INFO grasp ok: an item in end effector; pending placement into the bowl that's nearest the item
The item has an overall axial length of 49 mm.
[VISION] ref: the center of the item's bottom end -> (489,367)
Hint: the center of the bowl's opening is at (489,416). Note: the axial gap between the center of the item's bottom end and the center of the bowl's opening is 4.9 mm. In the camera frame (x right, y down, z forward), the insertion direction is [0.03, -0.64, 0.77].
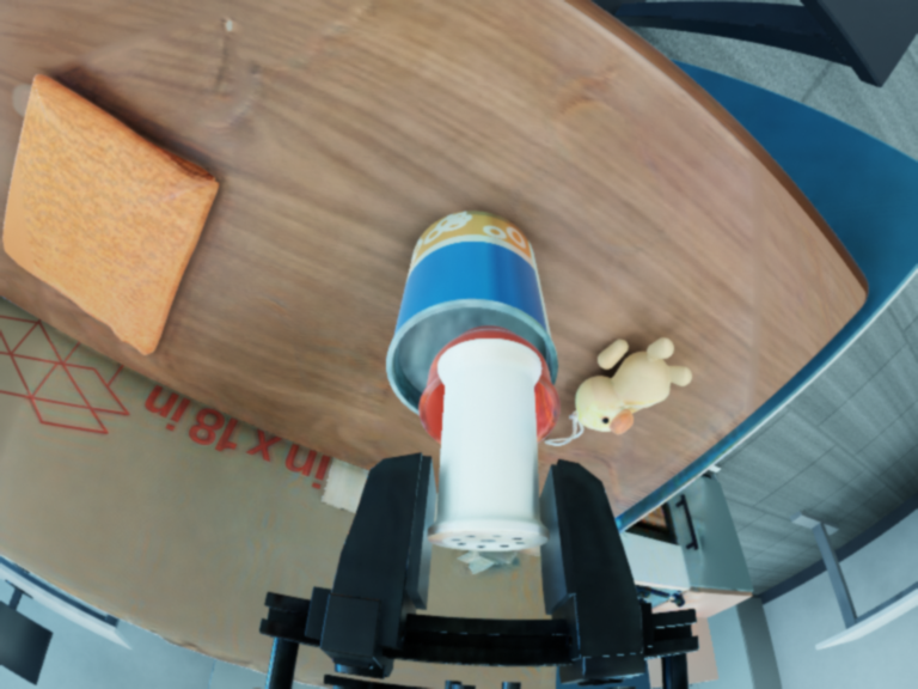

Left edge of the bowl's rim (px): (425,417)

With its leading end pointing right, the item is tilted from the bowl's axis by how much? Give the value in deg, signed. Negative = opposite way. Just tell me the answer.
1
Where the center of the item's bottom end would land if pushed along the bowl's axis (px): (489,356)
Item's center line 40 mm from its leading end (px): (488,506)
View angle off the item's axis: 58 degrees

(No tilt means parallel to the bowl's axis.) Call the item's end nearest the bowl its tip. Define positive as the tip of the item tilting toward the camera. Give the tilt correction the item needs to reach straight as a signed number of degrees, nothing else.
-16

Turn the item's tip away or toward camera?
away
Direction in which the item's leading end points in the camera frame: [0.04, -0.82, 0.56]
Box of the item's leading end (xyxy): [437, 337, 541, 392]
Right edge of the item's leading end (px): (541,367)

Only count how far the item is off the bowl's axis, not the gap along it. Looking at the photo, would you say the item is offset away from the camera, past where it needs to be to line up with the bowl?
No

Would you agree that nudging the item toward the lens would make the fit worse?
Yes
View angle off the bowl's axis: 49 degrees
